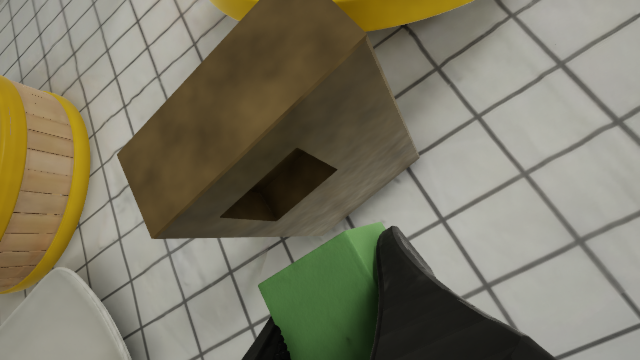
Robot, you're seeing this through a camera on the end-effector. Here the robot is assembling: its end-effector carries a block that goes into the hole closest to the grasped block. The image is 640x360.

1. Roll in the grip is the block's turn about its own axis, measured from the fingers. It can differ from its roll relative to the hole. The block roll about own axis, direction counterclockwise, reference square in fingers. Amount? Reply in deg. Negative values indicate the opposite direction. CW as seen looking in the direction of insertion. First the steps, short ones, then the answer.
Across its leading end, its midline runs from (288, 272) to (366, 224)
Square in the fingers, that would run from (286, 272) to (366, 224)
So it's rolled about 3° counterclockwise
So: 3

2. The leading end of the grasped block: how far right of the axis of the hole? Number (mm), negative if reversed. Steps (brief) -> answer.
Leading end at (324, 249), hole at (285, 190)
Gap along the axis ≈ 25.7 mm
Pushed straight in, it lands at (285, 189)
Its miss has a component of 1.0 px right
Scale that way ≈ 2.79 px/mm
Offset = 1.0 / 2.79 = 0.4 mm
So: 0.4

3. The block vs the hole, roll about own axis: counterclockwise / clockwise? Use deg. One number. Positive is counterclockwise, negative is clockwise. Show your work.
Across its leading end, its midline runs from (288, 272) to (366, 224)
Matched to the hole, that would run from (285, 273) to (367, 224)
So it's rolled about 6° counterclockwise
So: 6

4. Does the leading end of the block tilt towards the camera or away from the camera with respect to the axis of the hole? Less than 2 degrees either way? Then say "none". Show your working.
If it were straight, the block would be seen about 80° from end-on
It's seen about 85° from end-on
Its rear end leans 85 - 80 = 5° away from the camera, so its leading end points towards the camera
So: Towards

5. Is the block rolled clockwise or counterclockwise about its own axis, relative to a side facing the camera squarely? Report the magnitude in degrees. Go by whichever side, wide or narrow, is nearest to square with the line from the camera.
Counterclockwise, 27 degrees
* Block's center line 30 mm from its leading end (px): (372, 339)
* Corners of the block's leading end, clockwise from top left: (256, 285), (345, 229), (381, 220), (311, 262)
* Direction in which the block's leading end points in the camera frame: [-0.47, -0.83, 0.28]
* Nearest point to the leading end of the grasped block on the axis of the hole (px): (324, 250)
